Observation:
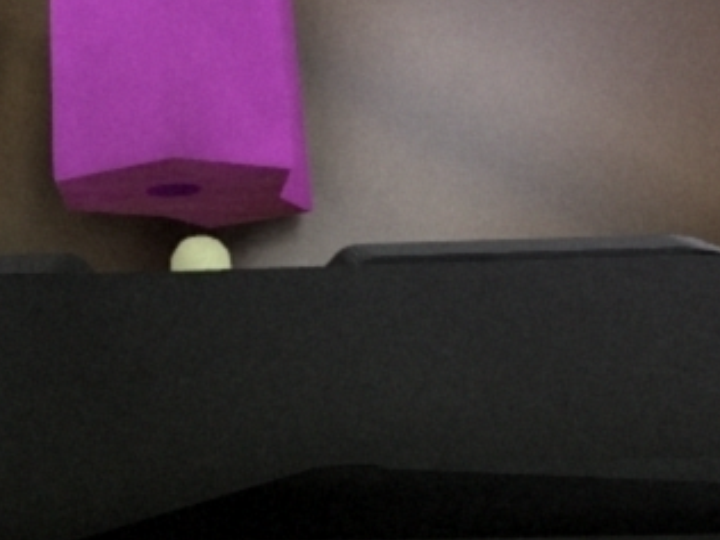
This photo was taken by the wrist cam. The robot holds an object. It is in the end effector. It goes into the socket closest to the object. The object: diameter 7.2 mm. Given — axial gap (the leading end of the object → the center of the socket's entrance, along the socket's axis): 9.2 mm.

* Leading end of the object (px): (200, 244)
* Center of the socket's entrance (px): (173, 190)
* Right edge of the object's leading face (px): (226, 243)
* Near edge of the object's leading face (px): (199, 230)
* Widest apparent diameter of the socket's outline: 57 px
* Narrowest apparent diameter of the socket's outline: 13 px
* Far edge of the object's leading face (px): (200, 258)
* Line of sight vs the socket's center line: 77°
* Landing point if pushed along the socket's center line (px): (195, 173)
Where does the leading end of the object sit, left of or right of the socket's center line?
Right
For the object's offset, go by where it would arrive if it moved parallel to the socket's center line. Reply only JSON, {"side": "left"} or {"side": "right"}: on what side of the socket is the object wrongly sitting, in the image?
{"side": "right"}
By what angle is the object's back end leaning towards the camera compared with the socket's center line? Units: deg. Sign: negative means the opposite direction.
21
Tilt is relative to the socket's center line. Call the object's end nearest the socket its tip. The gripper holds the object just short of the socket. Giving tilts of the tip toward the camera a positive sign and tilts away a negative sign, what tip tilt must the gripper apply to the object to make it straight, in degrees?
+21°
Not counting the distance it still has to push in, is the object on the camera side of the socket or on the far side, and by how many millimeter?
On the camera side, 8.7 mm.
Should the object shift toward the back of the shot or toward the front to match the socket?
Toward the back
